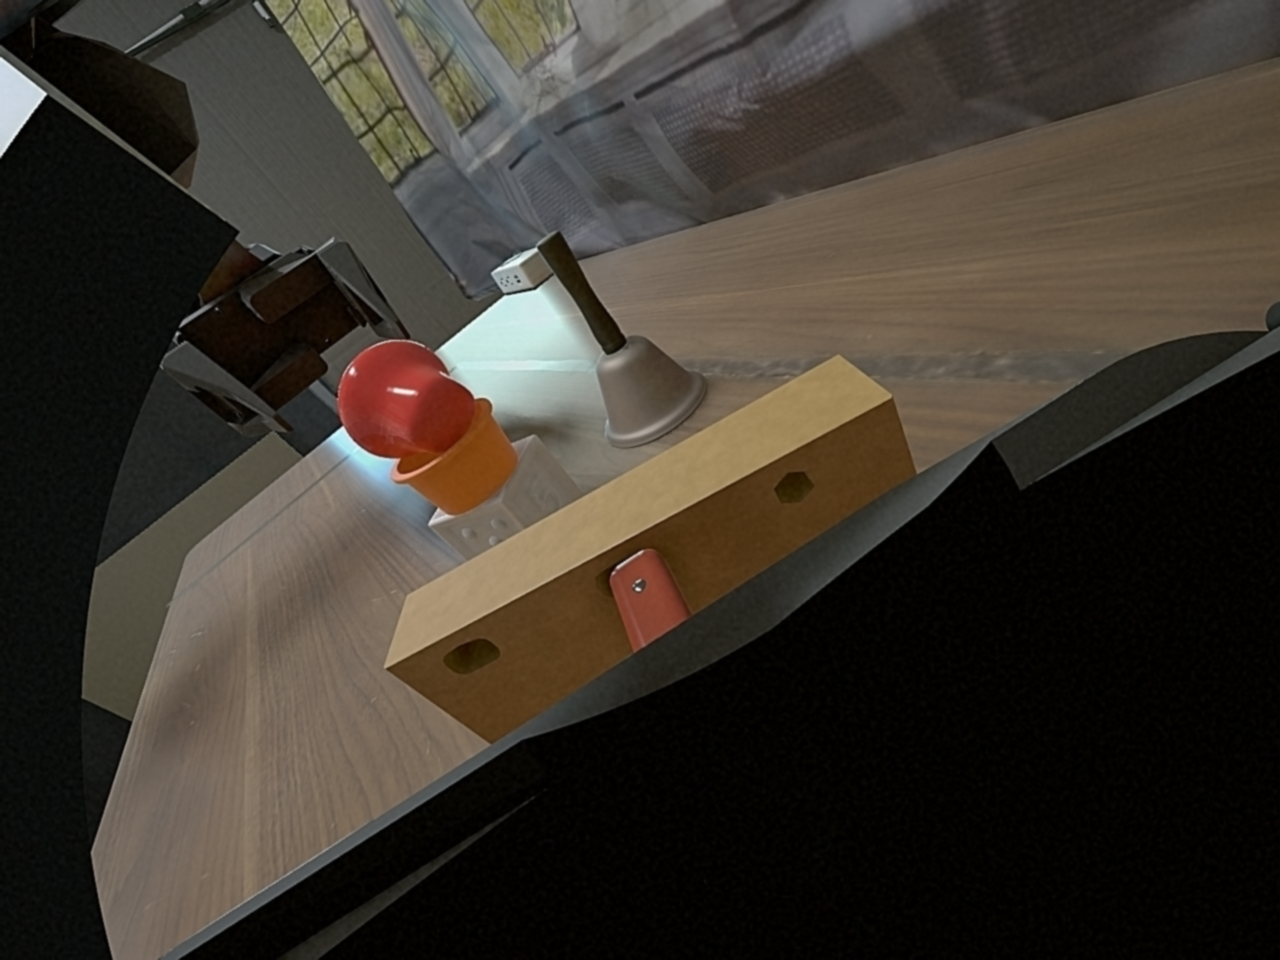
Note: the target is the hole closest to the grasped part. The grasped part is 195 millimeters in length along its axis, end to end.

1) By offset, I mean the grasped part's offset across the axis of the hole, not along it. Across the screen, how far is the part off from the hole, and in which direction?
4 mm to the right

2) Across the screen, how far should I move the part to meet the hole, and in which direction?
4 mm to the left

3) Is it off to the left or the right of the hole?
right

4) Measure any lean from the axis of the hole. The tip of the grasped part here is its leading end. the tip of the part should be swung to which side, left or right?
right

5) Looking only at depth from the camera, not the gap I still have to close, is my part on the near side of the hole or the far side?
It's on the near side.

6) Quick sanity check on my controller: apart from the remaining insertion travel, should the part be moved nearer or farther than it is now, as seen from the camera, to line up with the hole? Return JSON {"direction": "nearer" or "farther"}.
{"direction": "farther"}
